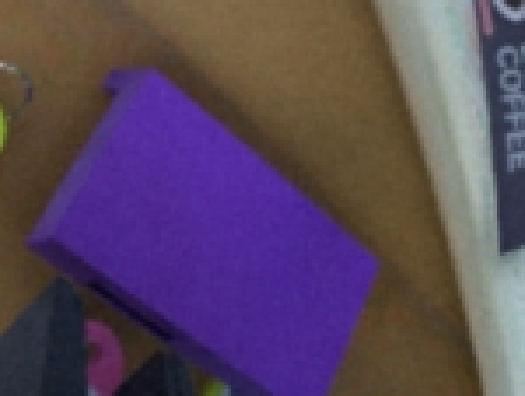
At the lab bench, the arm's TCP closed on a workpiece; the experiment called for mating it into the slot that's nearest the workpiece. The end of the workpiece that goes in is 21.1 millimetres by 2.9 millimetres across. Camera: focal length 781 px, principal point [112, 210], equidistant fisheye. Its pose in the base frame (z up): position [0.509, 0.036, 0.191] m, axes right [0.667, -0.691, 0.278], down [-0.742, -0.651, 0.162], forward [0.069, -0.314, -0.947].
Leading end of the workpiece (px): [102, 325]
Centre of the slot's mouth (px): [131, 312]
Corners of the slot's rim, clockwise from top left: [86, 284], [95, 282], [176, 339], [166, 339]
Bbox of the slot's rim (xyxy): [86, 282, 176, 339]
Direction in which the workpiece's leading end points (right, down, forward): [0.48, -0.82, 0.31]
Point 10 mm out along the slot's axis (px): [110, 352]
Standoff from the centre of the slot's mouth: 0.65 cm
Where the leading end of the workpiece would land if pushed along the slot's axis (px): [117, 299]
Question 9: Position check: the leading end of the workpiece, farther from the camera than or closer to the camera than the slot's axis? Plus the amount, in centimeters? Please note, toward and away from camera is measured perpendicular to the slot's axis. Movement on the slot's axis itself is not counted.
Unclear from this view: probably between 1.30 cm closer and 0.10 cm closer. I'd look again from closer, or from another side.
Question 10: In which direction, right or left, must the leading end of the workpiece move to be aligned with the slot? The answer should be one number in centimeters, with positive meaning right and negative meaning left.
0.40
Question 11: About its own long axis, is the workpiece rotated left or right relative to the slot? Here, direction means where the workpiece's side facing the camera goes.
Right
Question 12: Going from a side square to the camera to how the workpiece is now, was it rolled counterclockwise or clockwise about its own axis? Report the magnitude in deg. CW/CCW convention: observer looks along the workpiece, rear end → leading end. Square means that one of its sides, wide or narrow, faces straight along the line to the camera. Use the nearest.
34° clockwise
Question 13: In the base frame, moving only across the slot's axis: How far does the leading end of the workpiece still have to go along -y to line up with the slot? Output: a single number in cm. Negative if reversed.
0.51
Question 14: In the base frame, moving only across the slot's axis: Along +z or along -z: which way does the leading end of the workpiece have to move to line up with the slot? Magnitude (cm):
0.14 cm -z
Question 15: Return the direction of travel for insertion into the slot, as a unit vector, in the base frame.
[0.93, 0.09, -0.35]
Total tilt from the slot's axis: 4°
